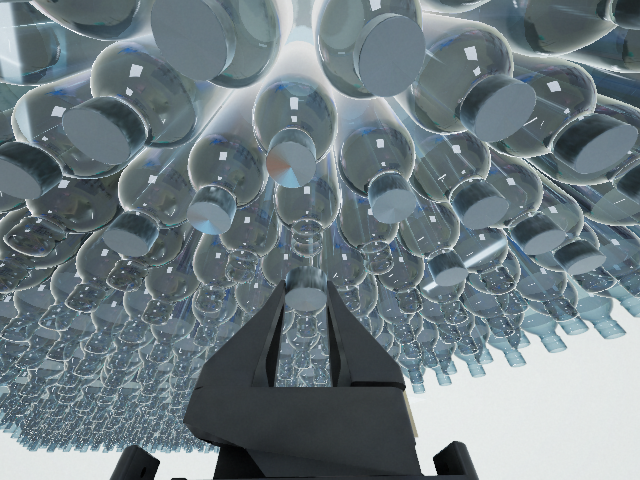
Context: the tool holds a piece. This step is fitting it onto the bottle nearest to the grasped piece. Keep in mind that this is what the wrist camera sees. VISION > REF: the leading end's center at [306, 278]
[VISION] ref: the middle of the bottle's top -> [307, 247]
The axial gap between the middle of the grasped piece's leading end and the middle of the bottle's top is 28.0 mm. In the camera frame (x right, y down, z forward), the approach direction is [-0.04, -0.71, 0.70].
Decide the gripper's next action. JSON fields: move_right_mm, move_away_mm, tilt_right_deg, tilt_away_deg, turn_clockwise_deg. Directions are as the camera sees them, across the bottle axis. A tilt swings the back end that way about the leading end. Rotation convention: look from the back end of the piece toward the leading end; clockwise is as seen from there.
{"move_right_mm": 0.3, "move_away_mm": -1.9, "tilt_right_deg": 1, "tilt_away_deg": 0, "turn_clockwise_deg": 0}
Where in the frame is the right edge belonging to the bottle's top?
[323, 247]
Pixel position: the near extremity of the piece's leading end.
[306, 265]
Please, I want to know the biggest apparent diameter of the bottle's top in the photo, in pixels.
32
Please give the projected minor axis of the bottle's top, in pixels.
22
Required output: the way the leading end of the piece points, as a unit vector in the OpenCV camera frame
[-0.02, -0.71, 0.71]
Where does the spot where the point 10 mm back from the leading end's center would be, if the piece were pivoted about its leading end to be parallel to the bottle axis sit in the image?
[306, 291]
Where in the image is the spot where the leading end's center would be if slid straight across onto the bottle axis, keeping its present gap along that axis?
[307, 277]
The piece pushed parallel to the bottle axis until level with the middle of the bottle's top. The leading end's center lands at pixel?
[306, 248]
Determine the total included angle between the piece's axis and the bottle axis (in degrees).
1.1
